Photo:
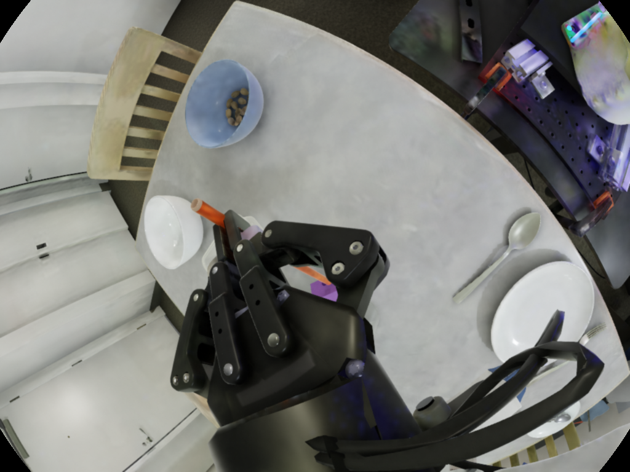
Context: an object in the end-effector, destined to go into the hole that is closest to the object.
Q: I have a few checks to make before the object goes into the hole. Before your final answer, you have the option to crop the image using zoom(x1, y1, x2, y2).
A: zoom(290, 210, 390, 310)
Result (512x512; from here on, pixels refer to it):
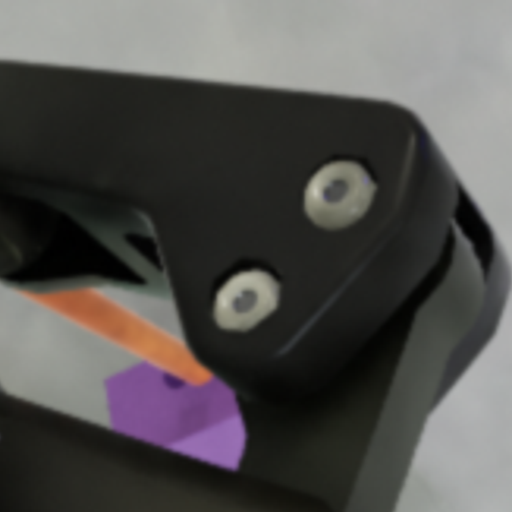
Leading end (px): [199, 370]
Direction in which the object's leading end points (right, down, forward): [0.39, 0.35, 0.85]

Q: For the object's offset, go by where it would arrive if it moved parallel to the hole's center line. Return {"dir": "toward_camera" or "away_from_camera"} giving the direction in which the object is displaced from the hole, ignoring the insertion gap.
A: {"dir": "toward_camera"}
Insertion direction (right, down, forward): [0.58, 0.45, 0.68]
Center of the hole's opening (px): [177, 373]
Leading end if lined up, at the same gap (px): [155, 360]
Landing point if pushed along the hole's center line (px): [220, 382]
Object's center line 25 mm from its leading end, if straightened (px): [143, 337]
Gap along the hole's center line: 1.06 cm

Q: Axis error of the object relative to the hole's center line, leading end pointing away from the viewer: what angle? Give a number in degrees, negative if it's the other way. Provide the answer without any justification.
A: 16

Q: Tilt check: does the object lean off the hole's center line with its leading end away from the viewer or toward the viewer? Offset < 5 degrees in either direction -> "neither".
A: Away
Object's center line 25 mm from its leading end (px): [164, 350]
